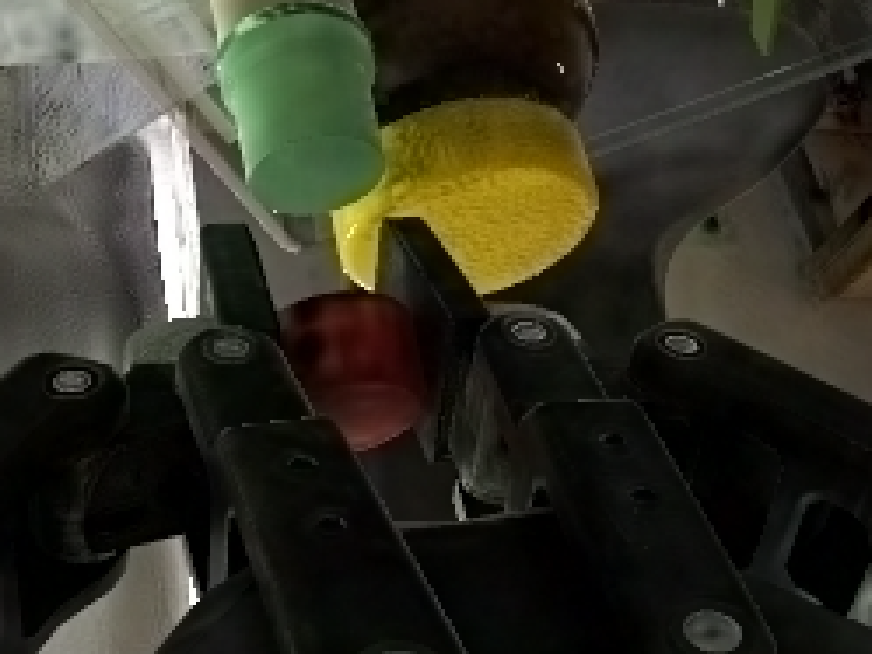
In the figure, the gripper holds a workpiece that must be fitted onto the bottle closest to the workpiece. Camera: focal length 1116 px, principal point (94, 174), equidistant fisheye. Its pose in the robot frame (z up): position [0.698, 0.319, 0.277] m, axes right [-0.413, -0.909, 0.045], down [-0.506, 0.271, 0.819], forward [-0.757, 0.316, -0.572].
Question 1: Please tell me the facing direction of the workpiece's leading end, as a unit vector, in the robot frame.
[-0.09, 0.03, -1.00]
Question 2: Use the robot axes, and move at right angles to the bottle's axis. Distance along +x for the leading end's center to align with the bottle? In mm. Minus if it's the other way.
-0.1
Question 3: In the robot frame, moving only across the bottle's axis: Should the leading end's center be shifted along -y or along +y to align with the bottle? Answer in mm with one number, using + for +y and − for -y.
-2.3
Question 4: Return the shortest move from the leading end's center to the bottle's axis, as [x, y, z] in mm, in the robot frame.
[-0.1, -2.3, 0.0]
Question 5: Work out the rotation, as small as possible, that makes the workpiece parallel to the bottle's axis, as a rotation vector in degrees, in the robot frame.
[-2, -5, 0]
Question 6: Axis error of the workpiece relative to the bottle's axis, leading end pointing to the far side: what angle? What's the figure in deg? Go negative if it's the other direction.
5.1
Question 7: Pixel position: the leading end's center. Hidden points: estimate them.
(329, 337)
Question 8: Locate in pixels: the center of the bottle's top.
(317, 177)
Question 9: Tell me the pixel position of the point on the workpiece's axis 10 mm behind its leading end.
(341, 398)
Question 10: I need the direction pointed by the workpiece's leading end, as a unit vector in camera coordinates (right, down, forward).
[-0.04, -0.76, 0.64]
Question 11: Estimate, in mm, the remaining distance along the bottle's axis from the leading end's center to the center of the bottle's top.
26.6 mm
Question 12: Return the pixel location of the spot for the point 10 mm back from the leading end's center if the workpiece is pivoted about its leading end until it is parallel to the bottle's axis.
(340, 401)
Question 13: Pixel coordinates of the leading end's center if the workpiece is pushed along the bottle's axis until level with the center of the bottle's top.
(303, 181)
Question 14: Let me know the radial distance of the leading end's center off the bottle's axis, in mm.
2.3
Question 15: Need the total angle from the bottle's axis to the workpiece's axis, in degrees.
5.2
